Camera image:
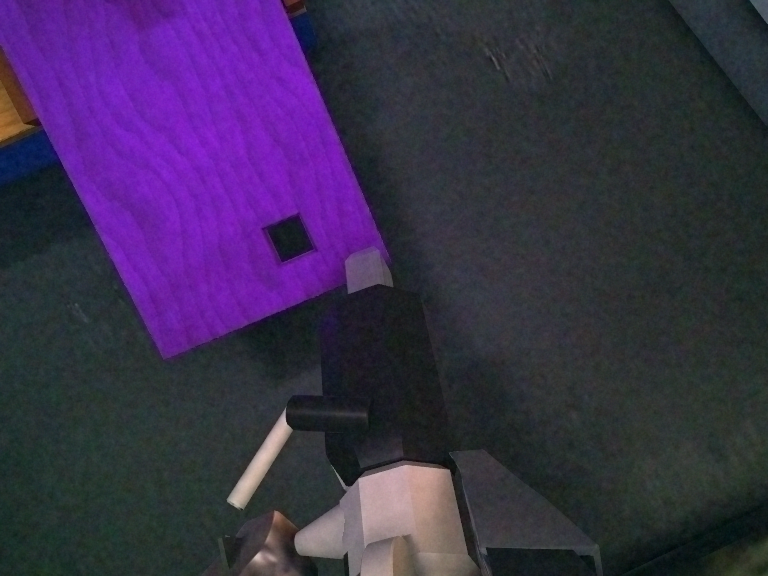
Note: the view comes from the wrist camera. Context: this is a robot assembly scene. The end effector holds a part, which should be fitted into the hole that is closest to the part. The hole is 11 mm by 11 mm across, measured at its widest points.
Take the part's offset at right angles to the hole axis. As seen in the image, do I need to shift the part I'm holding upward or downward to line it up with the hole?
upward

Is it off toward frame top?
No

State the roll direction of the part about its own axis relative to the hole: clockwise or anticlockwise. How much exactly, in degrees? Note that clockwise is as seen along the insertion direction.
0°

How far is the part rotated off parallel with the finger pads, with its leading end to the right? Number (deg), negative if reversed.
1

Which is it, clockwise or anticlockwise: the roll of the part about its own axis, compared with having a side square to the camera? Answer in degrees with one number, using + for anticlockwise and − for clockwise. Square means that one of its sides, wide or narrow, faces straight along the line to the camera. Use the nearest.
15

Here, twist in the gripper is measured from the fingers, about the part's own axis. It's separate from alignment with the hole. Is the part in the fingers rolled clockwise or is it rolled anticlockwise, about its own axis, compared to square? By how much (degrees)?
0°

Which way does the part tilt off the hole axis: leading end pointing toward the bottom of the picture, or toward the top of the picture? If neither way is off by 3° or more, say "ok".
up

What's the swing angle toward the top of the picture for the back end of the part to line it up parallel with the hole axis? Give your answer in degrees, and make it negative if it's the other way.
35

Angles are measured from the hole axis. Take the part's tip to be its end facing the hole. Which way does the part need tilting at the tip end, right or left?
Right

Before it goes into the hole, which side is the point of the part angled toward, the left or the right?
It's angled toward the left.
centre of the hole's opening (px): [288, 240]
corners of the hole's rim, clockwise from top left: [261, 229], [298, 213], [315, 251], [278, 266]
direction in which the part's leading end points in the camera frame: [-0.12, -0.71, 0.70]
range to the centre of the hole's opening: 16.3 cm
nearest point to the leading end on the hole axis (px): [285, 242]
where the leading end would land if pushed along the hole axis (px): [366, 255]
